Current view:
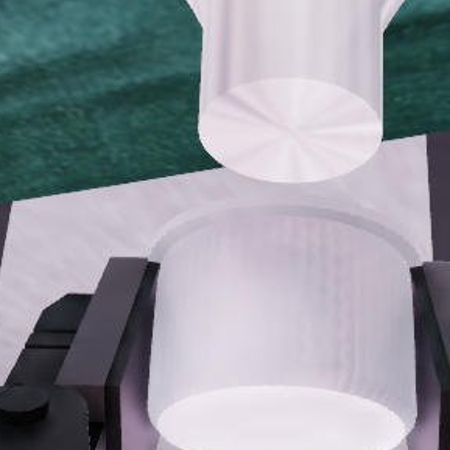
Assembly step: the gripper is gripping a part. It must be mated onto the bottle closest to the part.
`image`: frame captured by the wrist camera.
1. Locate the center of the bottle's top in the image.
(290, 134)

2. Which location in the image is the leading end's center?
(285, 260)

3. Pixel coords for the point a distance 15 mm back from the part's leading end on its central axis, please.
(282, 373)

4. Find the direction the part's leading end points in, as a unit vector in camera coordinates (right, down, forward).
[0.03, -0.83, 0.56]

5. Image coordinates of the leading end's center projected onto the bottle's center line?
(286, 278)

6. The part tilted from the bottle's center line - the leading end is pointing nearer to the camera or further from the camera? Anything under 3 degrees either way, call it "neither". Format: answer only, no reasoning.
neither

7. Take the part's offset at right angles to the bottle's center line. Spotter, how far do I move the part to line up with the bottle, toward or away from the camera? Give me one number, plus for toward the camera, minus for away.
-5 mm

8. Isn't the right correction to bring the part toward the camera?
No
